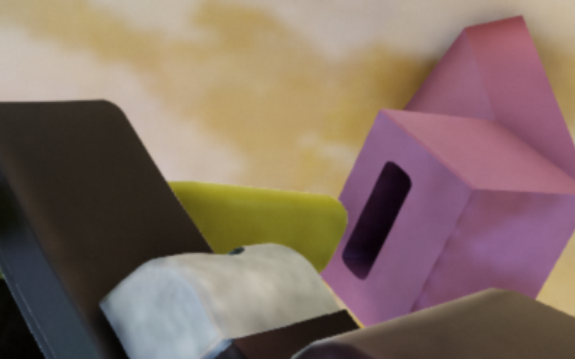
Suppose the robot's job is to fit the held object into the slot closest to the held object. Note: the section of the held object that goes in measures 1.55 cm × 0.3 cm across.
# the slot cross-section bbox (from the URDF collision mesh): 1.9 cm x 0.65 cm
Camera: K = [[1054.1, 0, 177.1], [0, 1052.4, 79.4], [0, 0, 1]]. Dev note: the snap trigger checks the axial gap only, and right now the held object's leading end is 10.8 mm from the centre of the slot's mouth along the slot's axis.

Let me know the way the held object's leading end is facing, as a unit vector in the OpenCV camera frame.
[0.78, 0.12, 0.61]
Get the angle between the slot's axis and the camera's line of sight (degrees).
46
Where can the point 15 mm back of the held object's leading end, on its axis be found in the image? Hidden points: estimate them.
(257, 238)
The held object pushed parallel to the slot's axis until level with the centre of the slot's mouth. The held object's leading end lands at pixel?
(388, 242)
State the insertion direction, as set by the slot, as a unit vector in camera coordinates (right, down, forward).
[0.83, 0.09, 0.55]
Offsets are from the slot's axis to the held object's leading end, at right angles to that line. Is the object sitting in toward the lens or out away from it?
in
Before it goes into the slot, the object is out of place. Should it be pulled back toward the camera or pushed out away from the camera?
Pushed out
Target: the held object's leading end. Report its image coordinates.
(334, 241)
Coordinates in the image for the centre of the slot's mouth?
(375, 221)
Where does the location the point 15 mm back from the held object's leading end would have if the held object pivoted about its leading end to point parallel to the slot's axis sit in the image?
(251, 240)
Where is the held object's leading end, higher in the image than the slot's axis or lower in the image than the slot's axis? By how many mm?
3.1 mm lower
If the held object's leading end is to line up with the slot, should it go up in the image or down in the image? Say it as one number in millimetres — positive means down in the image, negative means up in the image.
-3.1
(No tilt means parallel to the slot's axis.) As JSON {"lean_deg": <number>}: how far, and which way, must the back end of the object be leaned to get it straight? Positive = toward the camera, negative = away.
{"lean_deg": -5}
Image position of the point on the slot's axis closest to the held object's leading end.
(322, 219)
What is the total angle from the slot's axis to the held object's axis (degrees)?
5
